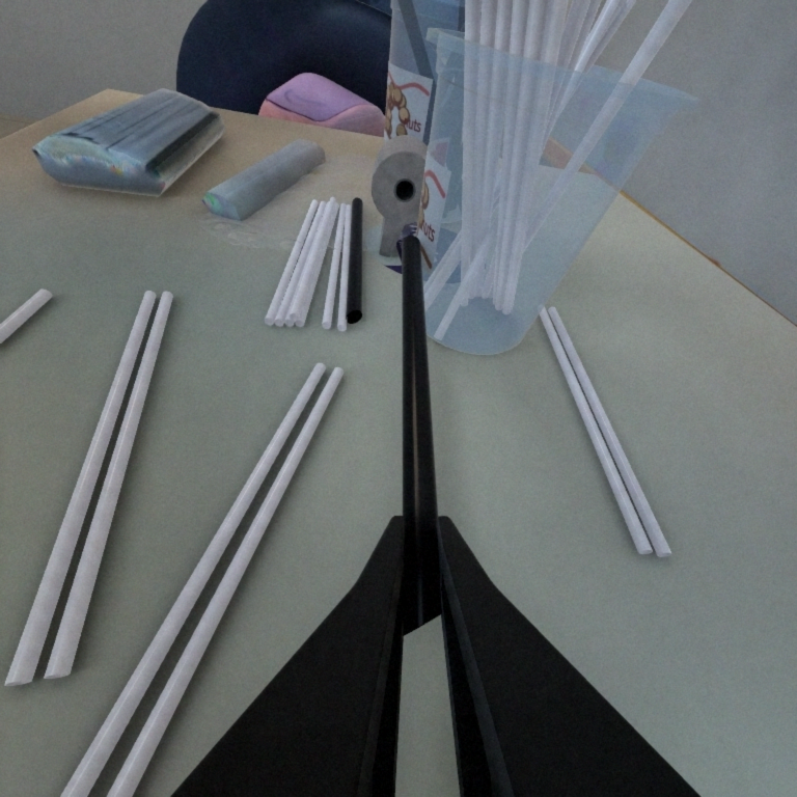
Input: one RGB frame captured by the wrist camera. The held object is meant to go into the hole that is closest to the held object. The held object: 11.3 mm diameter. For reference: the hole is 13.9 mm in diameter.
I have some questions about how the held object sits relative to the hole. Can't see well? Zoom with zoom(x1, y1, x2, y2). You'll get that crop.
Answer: zoom(330, 150, 490, 310)
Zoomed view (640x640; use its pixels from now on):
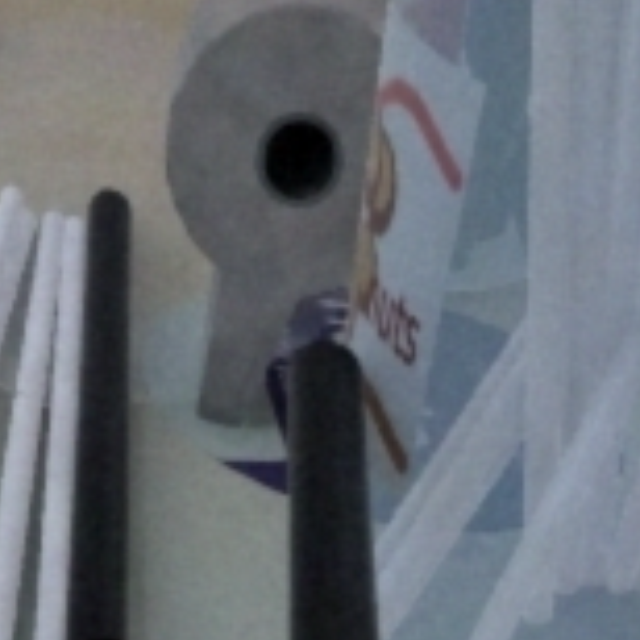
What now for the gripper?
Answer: Tilt the held object's tail end 2° toward the camera, pivoting on its leading end. Move the held object 3.4 mm left. Then guide it straight in.
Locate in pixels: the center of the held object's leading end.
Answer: (325, 377)
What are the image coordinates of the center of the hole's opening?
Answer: (299, 161)
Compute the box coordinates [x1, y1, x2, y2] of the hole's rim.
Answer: [264, 121, 334, 199]
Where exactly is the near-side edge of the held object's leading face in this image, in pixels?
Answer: (324, 340)
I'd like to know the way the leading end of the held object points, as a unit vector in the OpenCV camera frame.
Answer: [0.01, -0.77, 0.64]
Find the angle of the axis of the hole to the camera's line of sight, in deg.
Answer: 18°
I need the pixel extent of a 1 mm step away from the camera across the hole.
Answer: 5.6
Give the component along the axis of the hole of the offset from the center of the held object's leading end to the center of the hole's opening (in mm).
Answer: 93.3 mm
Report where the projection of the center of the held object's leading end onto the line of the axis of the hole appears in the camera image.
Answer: (303, 379)
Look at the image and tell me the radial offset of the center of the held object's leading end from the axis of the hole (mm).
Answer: 3.4 mm
